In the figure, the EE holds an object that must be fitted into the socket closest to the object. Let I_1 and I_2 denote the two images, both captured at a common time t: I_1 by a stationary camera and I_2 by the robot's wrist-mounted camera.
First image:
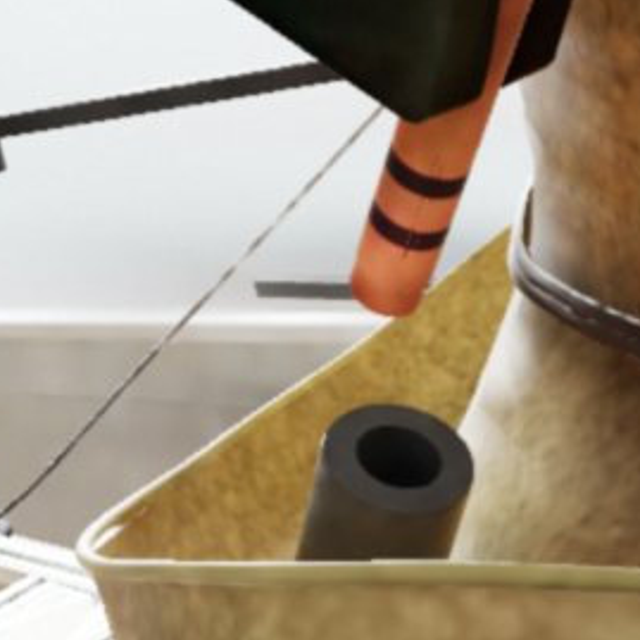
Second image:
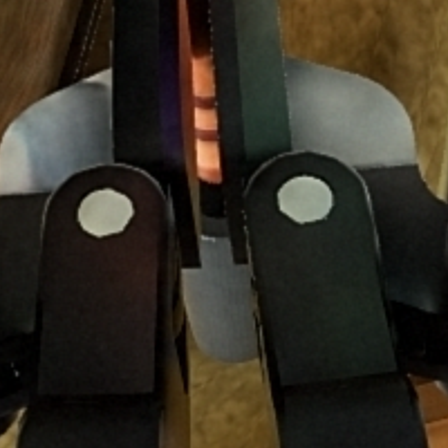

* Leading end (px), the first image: (384, 293)
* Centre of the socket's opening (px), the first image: (398, 456)
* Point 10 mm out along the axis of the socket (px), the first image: (417, 386)
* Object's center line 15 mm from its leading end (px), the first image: (423, 177)
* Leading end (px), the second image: (217, 162)
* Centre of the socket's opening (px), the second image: (220, 192)
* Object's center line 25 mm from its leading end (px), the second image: (204, 37)
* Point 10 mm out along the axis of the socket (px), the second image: (216, 155)
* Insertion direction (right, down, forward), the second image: [0.03, 0.63, 0.78]
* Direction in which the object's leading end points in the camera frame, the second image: [0.04, 0.69, 0.73]
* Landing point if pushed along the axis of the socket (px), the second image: (225, 229)
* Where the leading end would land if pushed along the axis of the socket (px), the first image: (352, 421)

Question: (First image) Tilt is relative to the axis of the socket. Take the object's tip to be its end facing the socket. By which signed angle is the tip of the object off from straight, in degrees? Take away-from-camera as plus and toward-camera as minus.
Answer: +3°

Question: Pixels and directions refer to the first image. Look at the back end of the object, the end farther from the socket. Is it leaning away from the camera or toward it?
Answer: Toward it

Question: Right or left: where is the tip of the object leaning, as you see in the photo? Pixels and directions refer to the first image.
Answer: left

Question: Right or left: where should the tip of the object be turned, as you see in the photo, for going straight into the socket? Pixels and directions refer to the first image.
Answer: right

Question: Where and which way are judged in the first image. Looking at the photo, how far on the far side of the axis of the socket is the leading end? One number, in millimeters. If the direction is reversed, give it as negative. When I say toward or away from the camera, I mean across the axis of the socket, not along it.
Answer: 3.4
